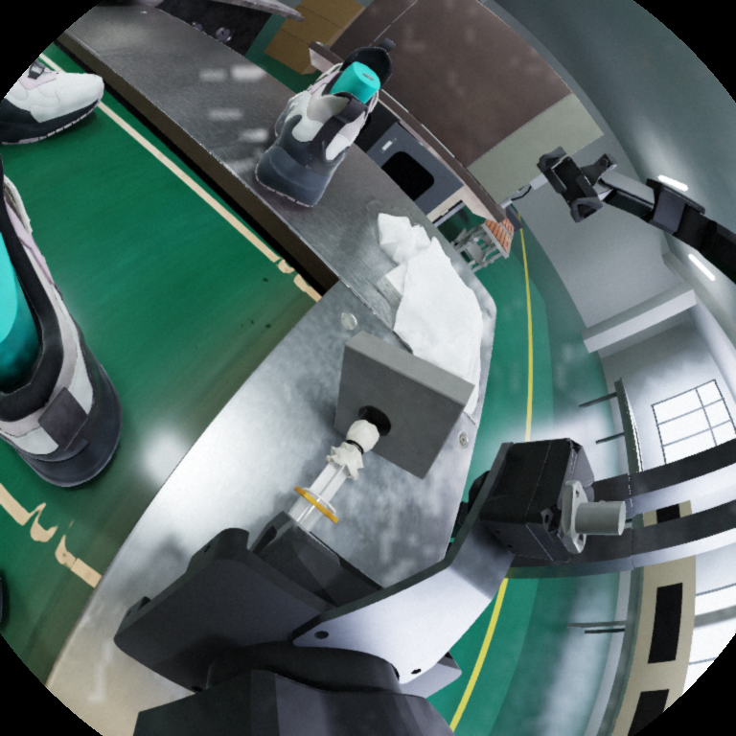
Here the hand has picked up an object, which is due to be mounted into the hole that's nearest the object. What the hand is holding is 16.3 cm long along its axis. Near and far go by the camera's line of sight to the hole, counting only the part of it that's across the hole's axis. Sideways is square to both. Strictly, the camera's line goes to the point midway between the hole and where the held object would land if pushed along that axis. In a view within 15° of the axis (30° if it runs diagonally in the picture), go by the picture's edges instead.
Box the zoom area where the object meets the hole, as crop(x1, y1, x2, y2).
crop(290, 380, 430, 520)
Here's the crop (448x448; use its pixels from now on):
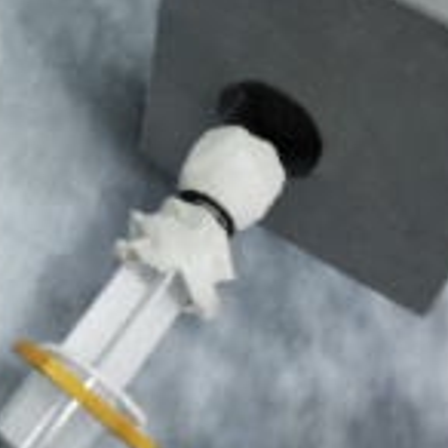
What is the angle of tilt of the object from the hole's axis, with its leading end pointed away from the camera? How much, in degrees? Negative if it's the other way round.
-8
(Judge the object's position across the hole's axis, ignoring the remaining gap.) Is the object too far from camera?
Yes
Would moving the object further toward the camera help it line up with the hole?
Yes
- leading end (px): x=256, y=146
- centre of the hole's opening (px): x=268, y=130
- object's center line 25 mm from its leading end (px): x=189, y=238
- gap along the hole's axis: 3.0 mm
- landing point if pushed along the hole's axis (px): x=263, y=137
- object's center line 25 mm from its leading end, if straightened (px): x=189, y=227
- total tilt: 9 degrees
